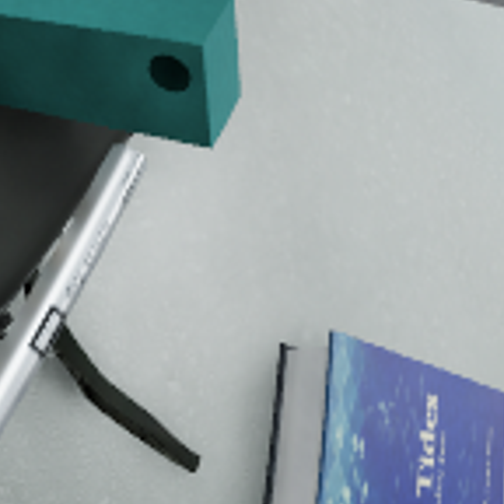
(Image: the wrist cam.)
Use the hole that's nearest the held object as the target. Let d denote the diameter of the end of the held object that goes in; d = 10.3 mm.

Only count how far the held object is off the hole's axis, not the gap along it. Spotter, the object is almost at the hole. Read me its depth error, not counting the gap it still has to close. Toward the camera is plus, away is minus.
-7 mm

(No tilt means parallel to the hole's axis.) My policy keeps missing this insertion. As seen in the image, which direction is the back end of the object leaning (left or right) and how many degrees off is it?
Right, 5 degrees

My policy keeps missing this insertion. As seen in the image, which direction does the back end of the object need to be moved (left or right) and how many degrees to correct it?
Left, 5 degrees

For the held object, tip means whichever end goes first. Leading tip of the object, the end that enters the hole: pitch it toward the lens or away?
Away

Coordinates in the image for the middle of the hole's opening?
(169, 73)

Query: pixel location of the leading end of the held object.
(129, 156)

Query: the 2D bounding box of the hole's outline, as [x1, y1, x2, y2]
[148, 54, 190, 92]

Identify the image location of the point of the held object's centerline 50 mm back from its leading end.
(39, 322)

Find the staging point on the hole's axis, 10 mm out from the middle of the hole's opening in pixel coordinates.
(154, 96)

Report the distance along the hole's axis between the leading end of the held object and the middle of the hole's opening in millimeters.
25 mm

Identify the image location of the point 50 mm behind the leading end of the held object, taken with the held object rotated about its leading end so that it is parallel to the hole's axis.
(31, 302)

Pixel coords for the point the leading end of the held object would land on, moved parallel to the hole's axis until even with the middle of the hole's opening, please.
(168, 96)

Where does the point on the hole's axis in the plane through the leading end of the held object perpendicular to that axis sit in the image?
(130, 133)
